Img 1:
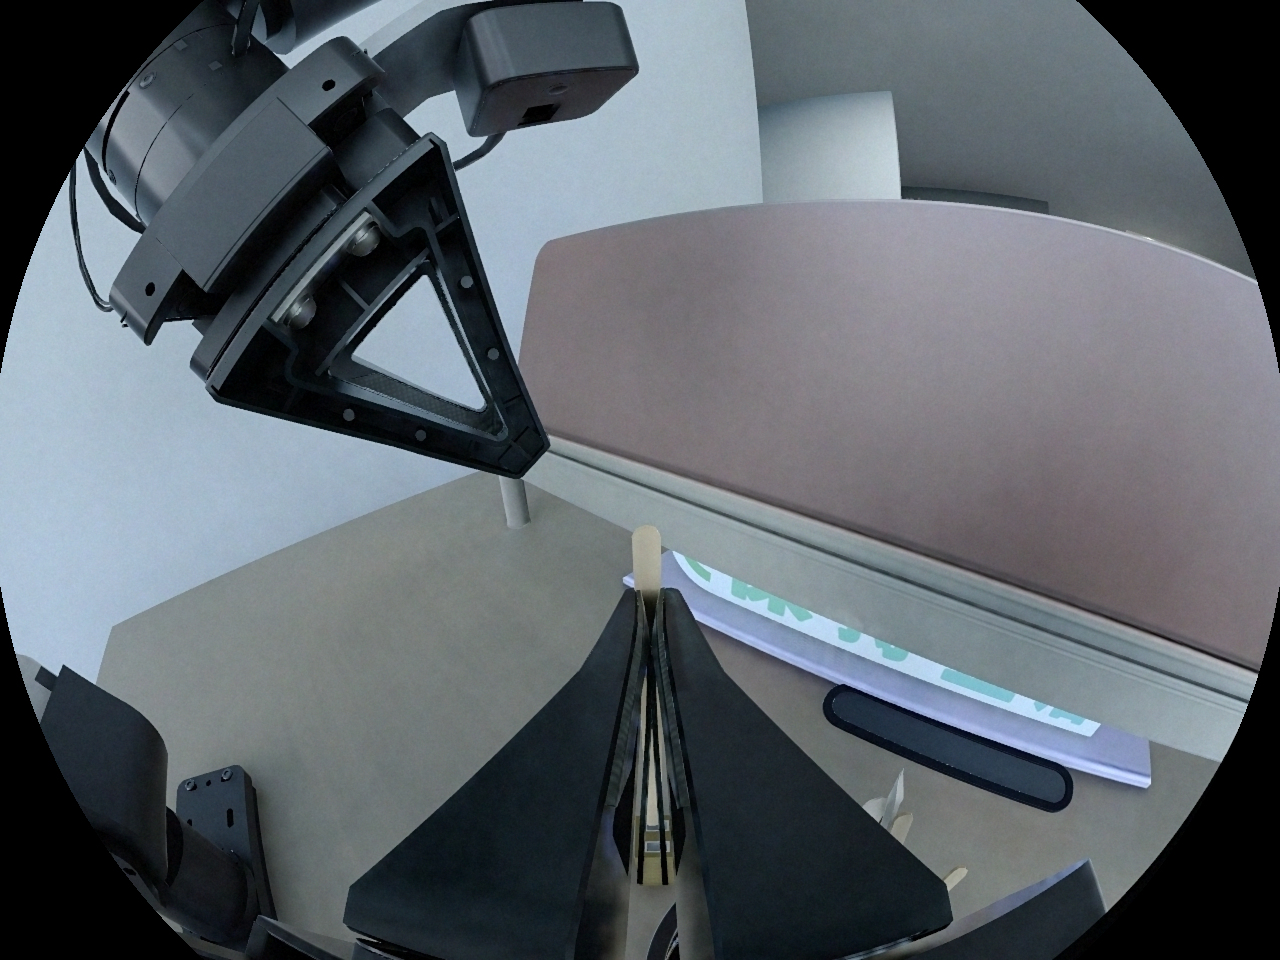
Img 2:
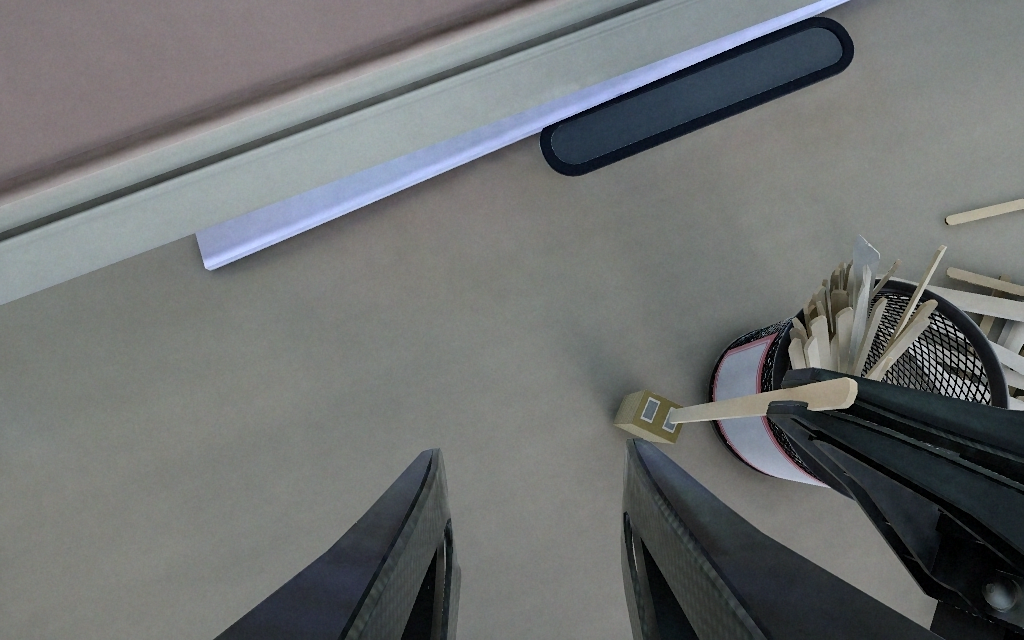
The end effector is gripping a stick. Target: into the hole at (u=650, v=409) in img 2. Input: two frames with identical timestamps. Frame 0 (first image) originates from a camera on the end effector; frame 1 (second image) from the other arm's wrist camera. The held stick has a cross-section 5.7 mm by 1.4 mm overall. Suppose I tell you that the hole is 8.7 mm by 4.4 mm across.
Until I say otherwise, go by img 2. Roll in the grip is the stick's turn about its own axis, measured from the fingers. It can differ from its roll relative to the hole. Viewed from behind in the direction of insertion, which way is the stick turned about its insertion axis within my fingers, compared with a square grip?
Anticlockwise
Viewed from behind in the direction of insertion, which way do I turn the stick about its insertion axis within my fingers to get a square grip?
Clockwise
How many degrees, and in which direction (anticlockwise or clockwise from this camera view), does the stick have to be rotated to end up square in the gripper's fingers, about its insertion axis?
8°, clockwise
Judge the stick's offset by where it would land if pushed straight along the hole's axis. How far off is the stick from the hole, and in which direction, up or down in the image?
3.4 mm down
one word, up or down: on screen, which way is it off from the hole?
down
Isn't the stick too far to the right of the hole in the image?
Yes
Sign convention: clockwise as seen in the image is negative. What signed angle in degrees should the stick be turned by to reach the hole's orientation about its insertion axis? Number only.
-8
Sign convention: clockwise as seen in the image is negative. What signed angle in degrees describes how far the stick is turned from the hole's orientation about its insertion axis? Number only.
8
